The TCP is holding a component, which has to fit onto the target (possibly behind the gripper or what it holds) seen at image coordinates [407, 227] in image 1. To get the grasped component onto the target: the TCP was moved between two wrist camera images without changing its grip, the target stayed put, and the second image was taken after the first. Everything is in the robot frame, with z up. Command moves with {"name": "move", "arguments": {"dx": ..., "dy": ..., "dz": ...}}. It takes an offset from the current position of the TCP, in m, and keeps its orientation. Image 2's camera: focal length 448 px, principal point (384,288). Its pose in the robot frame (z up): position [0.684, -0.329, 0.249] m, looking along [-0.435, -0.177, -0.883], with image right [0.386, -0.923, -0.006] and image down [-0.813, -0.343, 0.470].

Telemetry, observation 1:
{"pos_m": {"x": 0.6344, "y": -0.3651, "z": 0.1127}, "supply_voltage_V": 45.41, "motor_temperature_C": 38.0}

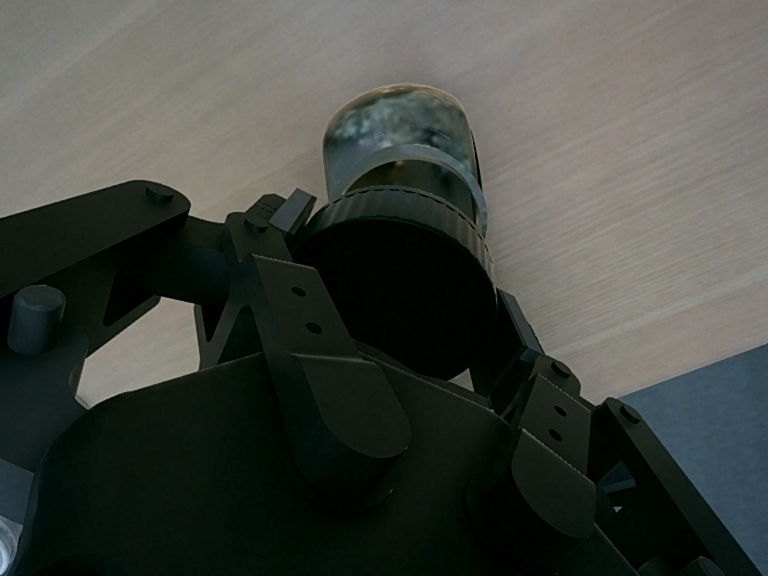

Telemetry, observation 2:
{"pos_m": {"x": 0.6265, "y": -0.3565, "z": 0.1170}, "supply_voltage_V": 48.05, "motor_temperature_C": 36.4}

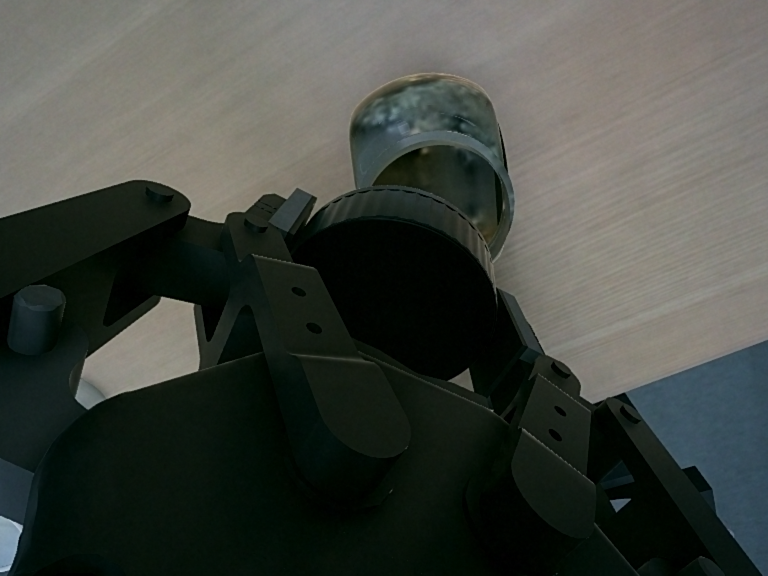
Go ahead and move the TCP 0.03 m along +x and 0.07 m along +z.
{"name": "move", "arguments": {"dx": 0.0300, "dy": 0.0000, "dz": 0.0700}}

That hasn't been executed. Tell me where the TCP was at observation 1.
{"x": 0.6344, "y": -0.3651, "z": 0.1127}
